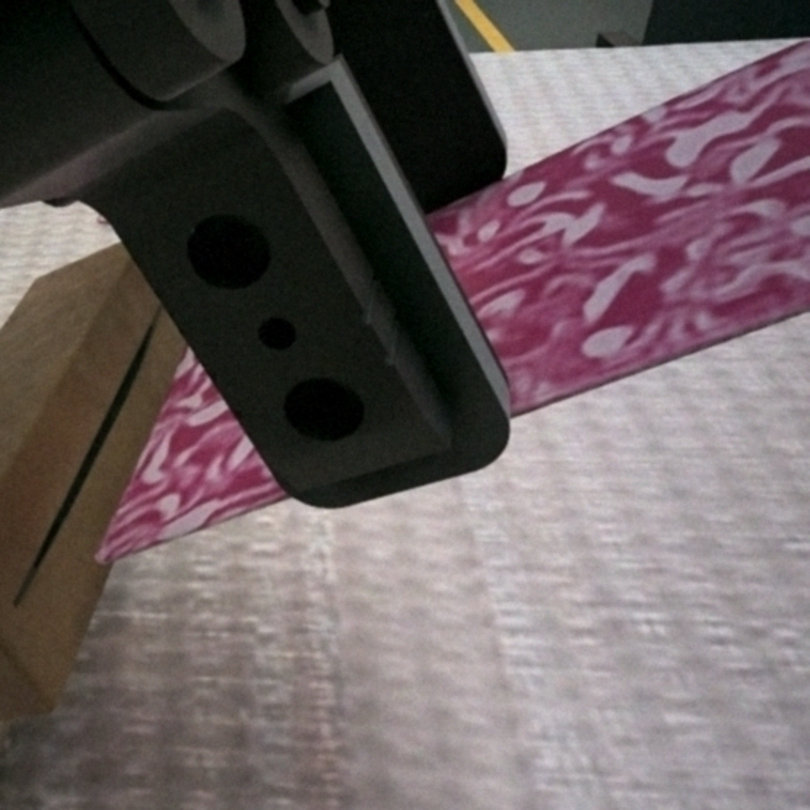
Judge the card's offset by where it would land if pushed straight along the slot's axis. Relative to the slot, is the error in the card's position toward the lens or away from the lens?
Away from the lens

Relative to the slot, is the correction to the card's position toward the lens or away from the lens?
Toward the lens

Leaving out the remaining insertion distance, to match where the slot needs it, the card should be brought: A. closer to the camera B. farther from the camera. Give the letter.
A

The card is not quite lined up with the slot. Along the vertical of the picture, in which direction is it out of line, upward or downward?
Downward

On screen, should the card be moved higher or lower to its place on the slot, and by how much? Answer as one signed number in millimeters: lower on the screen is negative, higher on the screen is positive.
+1.9 mm

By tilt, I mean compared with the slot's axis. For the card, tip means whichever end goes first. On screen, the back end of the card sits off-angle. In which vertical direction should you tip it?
Down

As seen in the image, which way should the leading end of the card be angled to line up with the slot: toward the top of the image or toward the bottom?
top

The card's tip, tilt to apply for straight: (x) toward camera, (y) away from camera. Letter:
x
